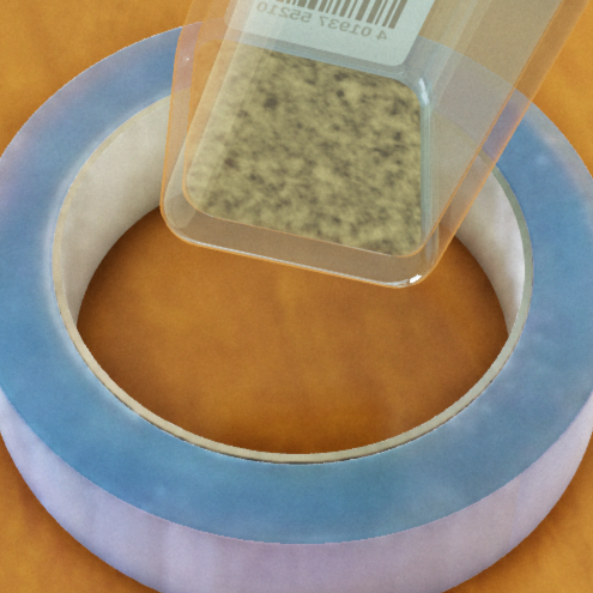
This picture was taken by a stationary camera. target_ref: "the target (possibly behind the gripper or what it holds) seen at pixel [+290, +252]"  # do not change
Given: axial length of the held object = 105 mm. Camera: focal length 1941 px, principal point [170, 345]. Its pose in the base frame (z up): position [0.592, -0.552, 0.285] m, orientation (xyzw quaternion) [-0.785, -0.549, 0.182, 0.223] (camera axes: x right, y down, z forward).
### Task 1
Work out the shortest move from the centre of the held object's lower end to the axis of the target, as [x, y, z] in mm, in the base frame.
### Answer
[0.2, -0.7, 0.0]

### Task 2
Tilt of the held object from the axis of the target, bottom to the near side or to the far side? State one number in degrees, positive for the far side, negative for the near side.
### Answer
-4

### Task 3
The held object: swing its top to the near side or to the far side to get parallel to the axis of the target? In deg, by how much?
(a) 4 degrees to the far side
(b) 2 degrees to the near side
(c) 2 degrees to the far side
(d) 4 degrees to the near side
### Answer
d

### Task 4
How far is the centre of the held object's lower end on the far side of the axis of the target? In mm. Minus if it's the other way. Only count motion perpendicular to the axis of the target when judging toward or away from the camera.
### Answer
0.4

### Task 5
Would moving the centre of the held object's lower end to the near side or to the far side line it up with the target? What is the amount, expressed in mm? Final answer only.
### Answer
0.4 mm to the near side

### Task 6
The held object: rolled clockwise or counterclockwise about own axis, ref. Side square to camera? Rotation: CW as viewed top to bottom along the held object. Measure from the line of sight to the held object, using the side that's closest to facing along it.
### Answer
Counterclockwise

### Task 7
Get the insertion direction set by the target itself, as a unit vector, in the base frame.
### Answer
[0.00, 0.00, -1.00]

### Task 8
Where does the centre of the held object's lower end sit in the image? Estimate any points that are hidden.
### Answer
[295, 168]

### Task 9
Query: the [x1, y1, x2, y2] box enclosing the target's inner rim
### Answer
[61, 76, 523, 452]

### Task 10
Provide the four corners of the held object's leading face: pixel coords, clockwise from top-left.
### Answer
[176, 44], [421, 101], [422, 300], [156, 242]

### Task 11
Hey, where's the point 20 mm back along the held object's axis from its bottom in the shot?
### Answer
[335, 81]

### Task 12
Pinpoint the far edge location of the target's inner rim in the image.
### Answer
[294, 73]

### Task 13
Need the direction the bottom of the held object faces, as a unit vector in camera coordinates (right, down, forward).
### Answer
[-0.24, 0.57, 0.79]

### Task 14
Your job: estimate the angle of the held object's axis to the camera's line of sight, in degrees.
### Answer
45

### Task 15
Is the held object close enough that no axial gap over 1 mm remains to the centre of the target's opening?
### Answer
No

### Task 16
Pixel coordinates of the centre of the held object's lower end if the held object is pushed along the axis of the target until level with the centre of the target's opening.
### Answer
[294, 250]

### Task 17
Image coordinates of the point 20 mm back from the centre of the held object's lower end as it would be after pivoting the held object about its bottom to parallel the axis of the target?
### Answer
[297, 83]

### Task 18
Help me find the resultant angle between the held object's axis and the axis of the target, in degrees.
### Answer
17
